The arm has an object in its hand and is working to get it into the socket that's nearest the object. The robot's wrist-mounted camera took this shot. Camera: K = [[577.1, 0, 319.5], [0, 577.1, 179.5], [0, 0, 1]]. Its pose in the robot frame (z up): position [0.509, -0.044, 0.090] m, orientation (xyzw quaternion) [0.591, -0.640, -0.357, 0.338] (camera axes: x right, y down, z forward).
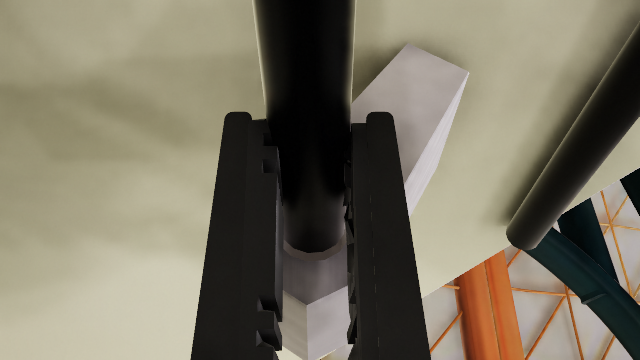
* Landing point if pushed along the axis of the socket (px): (312, 226)
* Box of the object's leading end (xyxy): [279, 197, 345, 253]
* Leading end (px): (312, 224)
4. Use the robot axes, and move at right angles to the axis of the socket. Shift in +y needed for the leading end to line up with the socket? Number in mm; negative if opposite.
0.0
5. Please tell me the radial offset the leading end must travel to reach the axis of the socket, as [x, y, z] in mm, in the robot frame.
[0.0, 0.0, -0.1]
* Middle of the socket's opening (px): (312, 225)
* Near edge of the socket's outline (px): (312, 261)
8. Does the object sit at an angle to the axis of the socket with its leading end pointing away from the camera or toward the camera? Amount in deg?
6° toward
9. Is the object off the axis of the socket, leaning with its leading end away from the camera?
No
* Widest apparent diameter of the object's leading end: 66 px
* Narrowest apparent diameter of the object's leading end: 55 px
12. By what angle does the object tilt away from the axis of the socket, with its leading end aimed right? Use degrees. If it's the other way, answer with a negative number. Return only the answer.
1
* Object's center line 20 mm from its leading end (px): (310, 151)
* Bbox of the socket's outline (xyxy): [274, 192, 350, 261]
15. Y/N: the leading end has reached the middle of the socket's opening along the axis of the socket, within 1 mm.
Yes
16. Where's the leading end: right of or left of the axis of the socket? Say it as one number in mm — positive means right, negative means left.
0.0
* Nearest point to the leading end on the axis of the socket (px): (312, 223)
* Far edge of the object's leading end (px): (312, 197)
